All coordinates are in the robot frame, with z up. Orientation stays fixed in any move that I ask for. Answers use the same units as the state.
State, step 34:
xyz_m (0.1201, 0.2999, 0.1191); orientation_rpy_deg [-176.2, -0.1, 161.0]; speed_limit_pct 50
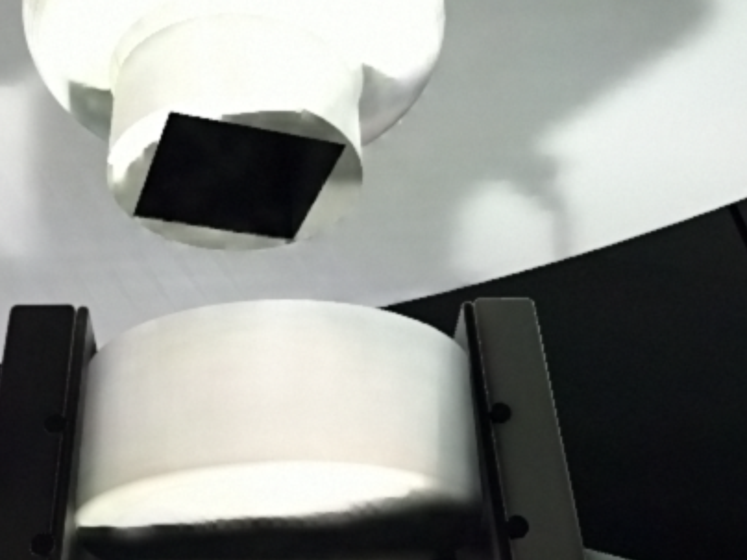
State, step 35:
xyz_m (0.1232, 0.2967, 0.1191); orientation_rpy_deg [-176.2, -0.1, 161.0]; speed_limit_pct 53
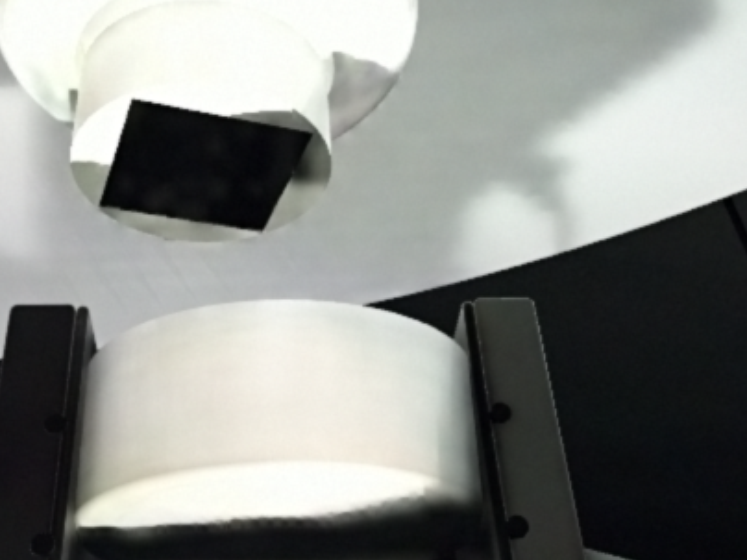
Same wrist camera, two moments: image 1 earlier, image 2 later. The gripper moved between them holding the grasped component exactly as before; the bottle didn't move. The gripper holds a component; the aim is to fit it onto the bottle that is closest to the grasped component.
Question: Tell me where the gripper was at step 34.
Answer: (0.1201, 0.2999, 0.1191)
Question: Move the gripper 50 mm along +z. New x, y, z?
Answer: (0.1232, 0.2967, 0.1691)
